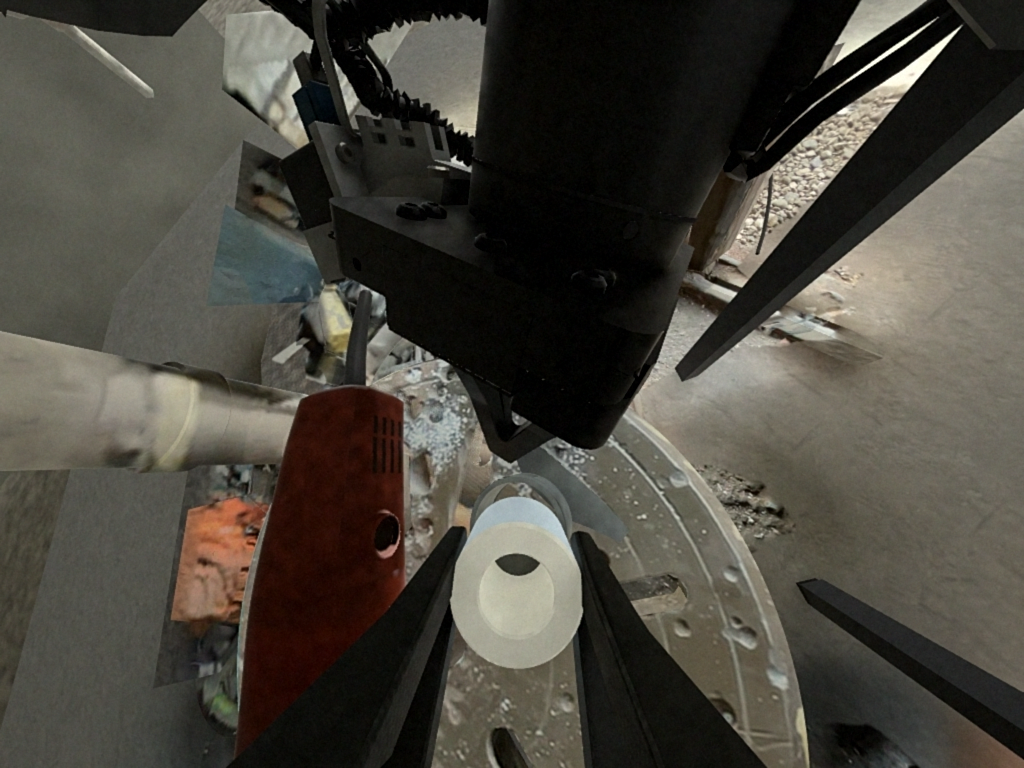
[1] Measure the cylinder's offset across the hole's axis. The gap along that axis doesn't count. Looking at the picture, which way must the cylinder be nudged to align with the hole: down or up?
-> Up
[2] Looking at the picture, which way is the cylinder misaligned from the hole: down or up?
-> Down
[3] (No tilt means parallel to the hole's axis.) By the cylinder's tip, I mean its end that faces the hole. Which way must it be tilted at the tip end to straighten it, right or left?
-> right
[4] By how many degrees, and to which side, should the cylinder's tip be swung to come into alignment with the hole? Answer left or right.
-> 14 degrees, right
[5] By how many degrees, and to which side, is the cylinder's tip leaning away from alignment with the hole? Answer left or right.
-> 14 degrees, left
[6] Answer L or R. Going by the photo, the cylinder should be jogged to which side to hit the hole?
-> L
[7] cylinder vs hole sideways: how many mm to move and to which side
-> 3 mm, left
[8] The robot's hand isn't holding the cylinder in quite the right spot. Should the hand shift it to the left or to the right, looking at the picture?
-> It should shift it to the left.
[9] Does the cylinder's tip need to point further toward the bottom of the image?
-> Yes
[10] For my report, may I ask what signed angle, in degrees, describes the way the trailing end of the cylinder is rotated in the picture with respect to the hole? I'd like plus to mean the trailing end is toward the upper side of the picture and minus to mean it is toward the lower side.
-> -5°
